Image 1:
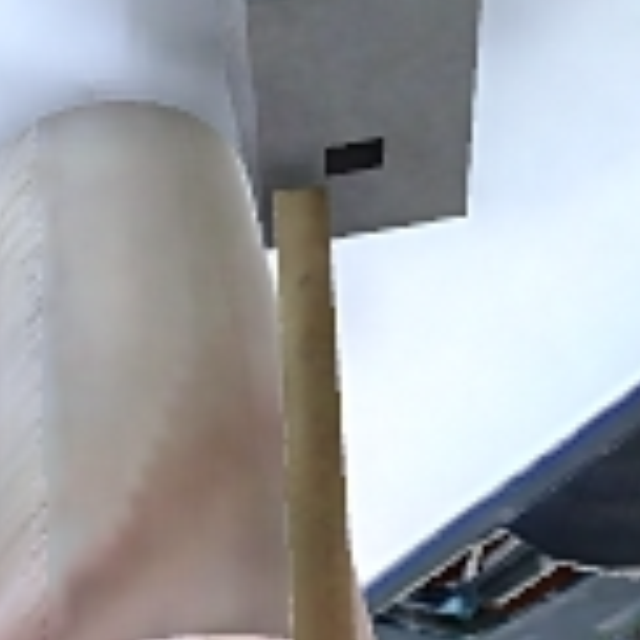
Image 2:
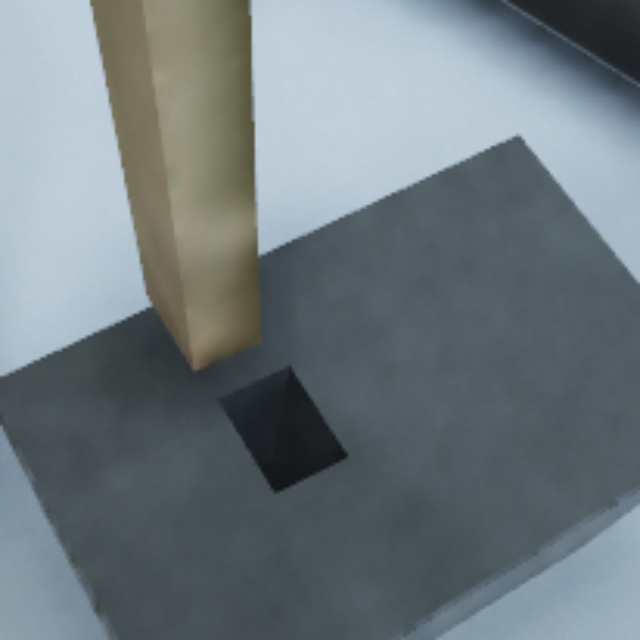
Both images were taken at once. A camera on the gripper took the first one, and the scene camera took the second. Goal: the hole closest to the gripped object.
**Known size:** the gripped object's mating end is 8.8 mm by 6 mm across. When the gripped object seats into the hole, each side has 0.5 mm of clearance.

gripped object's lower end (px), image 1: (300, 200)
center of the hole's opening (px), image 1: (354, 157)
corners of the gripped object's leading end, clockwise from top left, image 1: (273, 189), (327, 186), (327, 211), (274, 214)
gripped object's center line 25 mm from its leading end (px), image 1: (307, 324)
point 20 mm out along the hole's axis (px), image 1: (380, 251)
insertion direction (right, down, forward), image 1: [-0.14, -0.82, 0.56]
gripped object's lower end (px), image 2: (203, 319)
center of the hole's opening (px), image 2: (282, 428)
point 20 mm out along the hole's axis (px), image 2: (305, 318)
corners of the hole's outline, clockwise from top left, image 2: (217, 399), (288, 363), (348, 457), (276, 496)
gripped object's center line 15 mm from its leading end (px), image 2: (189, 196)
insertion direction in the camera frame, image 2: [-0.08, 0.41, 0.91]
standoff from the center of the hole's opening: 5.1 mm
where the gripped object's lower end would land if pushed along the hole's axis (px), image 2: (202, 346)
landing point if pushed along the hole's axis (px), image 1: (294, 177)

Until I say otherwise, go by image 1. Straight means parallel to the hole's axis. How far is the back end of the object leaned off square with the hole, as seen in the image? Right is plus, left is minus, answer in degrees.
-8°

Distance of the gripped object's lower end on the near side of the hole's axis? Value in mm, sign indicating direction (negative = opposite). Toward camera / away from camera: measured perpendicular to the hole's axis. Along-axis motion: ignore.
-0.7

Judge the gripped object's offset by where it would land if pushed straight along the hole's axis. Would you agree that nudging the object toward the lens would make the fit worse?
No

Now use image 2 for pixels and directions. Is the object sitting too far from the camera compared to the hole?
Yes

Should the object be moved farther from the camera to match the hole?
No
